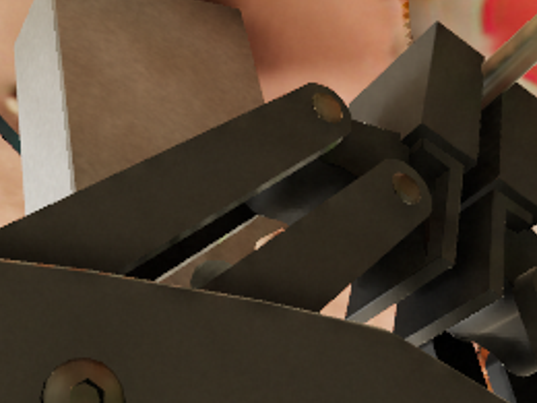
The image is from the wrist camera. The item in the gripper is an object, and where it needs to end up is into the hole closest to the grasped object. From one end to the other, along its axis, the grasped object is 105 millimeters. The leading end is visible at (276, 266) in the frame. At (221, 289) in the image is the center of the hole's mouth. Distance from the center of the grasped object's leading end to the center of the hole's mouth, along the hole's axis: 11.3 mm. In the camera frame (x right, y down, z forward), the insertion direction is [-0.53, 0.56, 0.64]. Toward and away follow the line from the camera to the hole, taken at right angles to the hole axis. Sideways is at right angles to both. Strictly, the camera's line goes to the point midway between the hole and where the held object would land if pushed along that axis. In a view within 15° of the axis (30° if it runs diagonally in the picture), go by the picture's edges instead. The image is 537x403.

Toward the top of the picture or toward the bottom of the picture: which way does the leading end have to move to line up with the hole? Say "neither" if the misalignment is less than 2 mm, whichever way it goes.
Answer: up
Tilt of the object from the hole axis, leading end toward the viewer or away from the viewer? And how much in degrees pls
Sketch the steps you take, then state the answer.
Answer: If it were straight, the object would be seen about 41° from end-on
It's seen about 48° from end-on
Its rear end leans 48 - 41 = 7° away from the viewer, so its leading end points toward the viewer
Answer: toward, 7 degrees
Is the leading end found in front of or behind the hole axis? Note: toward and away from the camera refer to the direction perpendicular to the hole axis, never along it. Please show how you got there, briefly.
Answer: Leading end at (276, 266), hole at (221, 289)
Gap along the axis ≈ 11.3 mm
Pushed straight in, it lands at (242, 297)
Its miss has a component of 9.9 px away from the viewer
Scale that way ≈ 5.03 px/mm
Offset = 9.9 / 5.03 = 2.0 mm
Answer: behind
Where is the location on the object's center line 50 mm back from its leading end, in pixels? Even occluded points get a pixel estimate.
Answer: (505, 53)
